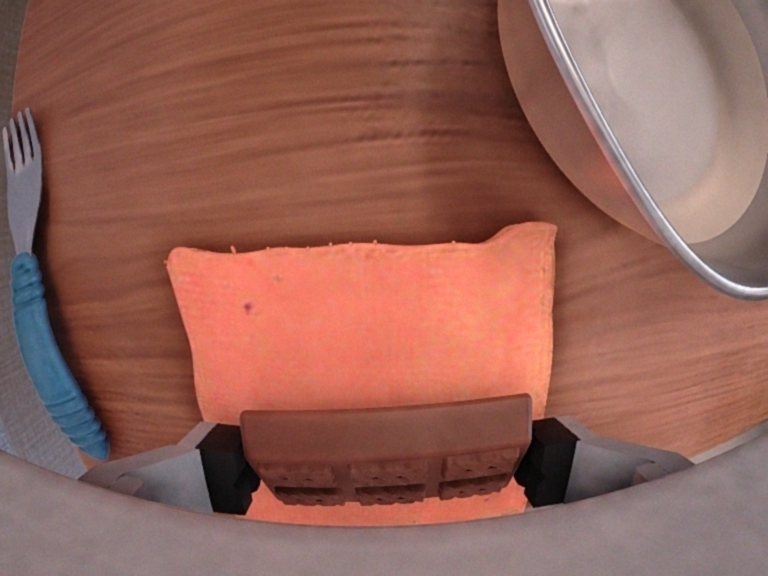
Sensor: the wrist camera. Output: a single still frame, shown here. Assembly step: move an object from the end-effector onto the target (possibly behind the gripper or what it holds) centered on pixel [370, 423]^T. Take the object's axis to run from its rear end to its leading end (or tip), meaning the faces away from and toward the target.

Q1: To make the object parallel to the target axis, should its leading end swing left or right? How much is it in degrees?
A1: right, 1 degree
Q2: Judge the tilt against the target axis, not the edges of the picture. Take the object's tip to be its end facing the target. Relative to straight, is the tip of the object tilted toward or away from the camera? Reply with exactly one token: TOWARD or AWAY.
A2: TOWARD
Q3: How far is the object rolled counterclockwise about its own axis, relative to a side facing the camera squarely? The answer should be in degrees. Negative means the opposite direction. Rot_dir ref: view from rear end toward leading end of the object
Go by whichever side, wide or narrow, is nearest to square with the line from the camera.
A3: +1
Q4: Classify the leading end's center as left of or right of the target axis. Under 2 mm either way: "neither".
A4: right
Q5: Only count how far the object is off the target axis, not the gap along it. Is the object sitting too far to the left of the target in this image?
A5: No
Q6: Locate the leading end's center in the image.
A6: (388, 444)
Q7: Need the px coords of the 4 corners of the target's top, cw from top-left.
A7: (162, 250), (560, 222), (524, 521), (244, 535)
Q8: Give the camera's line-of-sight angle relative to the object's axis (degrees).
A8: 61 degrees
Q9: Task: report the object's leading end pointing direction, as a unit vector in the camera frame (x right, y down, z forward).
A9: [-0.03, -0.60, 0.80]
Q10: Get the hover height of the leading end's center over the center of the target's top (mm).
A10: 10 mm
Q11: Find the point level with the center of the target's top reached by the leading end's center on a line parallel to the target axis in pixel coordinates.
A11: (387, 421)
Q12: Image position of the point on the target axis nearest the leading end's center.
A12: (370, 445)
